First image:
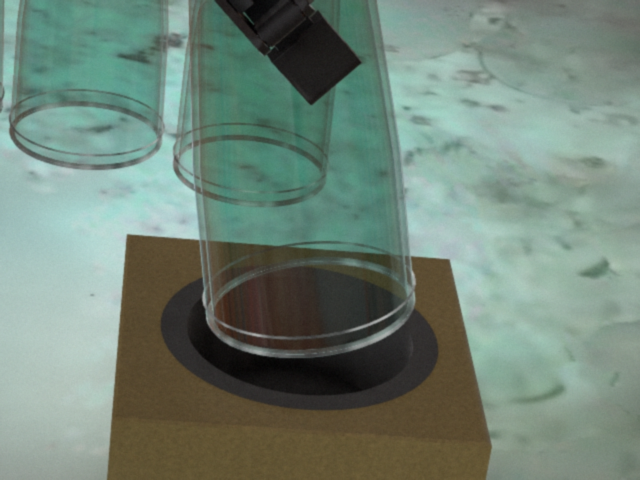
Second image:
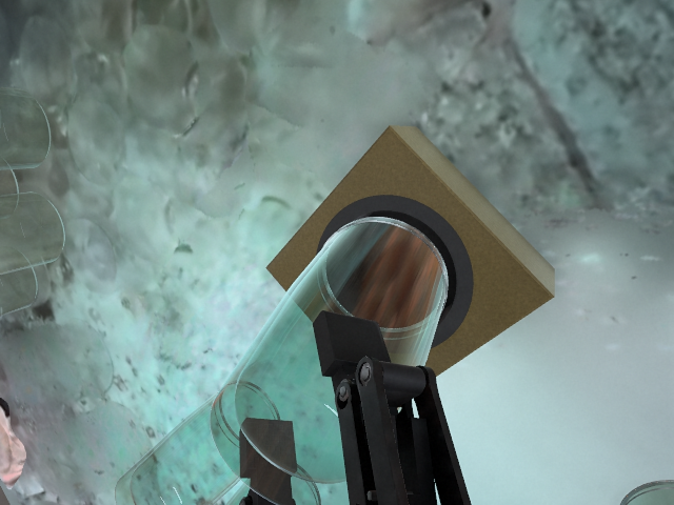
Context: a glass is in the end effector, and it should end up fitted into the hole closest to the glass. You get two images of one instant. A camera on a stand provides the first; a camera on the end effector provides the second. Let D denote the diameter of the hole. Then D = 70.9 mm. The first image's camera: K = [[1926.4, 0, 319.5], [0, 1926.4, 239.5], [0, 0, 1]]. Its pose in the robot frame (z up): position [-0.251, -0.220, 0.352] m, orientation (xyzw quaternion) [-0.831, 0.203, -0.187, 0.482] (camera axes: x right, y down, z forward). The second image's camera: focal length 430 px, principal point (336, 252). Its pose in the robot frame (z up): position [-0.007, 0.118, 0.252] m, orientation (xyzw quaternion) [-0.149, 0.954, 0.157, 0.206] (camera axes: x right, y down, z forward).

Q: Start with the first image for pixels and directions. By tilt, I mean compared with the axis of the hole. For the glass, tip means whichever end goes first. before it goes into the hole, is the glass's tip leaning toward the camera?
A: yes
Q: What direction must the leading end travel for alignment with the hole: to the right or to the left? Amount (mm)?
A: left, 2.3 mm
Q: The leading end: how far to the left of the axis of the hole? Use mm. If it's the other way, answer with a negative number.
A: -2.3
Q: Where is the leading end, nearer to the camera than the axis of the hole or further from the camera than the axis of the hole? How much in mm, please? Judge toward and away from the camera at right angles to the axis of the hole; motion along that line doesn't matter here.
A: nearer, 3.3 mm
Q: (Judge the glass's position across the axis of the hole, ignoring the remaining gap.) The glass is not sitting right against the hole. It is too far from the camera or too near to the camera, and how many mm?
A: Too near to the camera, by 3.3 mm.
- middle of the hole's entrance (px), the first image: (300, 333)
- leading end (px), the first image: (310, 308)
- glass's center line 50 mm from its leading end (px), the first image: (296, 158)
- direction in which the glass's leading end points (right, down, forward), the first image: [0.08, 0.90, 0.42]
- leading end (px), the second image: (382, 276)
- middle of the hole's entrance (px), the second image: (387, 277)
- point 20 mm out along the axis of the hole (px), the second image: (374, 289)
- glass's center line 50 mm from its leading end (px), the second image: (351, 333)
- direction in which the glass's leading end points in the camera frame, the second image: [0.34, -0.41, 0.85]
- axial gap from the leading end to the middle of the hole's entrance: 11.2 mm
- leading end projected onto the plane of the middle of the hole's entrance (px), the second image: (389, 270)
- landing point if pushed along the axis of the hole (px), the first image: (306, 339)
